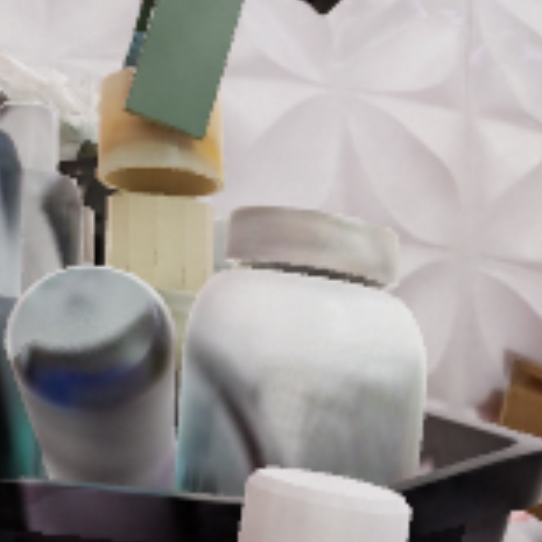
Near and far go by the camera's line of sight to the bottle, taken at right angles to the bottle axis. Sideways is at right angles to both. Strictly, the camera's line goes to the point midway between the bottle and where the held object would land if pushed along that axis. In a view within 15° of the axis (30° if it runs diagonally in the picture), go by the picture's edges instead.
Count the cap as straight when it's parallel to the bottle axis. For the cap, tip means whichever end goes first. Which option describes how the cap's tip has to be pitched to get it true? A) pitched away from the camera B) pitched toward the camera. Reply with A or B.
A
